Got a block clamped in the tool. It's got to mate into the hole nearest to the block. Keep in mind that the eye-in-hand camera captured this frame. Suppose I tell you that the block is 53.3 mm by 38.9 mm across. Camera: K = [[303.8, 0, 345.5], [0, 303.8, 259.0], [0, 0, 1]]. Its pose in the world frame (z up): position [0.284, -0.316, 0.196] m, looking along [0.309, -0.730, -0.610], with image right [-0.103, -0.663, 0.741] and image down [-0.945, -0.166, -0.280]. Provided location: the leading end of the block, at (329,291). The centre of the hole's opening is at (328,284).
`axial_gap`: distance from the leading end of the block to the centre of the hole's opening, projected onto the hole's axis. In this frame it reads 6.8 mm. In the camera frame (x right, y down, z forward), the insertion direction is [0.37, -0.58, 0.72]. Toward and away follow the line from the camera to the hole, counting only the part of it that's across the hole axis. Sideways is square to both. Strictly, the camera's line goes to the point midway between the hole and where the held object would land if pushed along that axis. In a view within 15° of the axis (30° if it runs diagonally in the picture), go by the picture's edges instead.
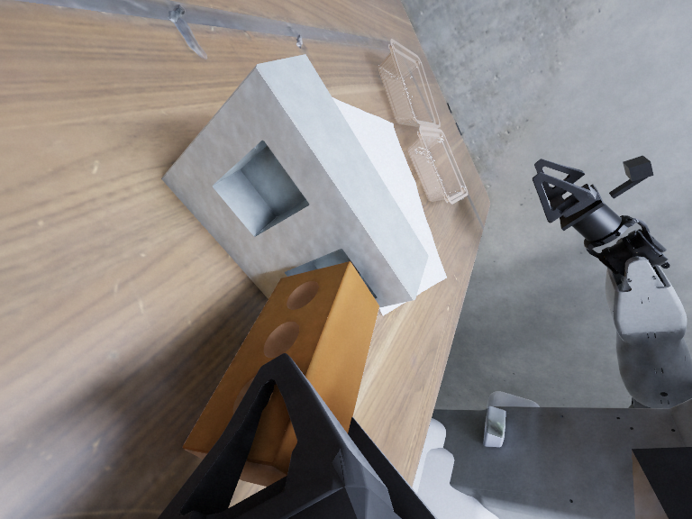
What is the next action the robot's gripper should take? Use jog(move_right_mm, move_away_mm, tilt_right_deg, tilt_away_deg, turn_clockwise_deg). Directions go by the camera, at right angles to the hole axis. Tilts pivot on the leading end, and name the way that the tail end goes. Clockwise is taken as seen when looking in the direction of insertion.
jog(-2.8, 3.1, -8, -1, -8)

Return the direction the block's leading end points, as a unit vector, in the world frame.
[0.82, -0.57, -0.05]

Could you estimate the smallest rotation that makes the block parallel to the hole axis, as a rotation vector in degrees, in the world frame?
[-2, -2, -8]

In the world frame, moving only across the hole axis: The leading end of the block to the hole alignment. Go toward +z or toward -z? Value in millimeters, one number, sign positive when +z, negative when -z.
-4.1

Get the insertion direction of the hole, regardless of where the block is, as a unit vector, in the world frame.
[0.74, -0.68, 0.00]

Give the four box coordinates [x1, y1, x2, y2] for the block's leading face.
[280, 260, 380, 315]

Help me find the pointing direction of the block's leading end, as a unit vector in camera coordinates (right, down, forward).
[0.26, -0.67, 0.70]

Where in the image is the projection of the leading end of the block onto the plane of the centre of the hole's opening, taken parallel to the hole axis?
(333,284)

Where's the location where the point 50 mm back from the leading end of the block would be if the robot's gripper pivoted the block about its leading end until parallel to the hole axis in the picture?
(288,355)
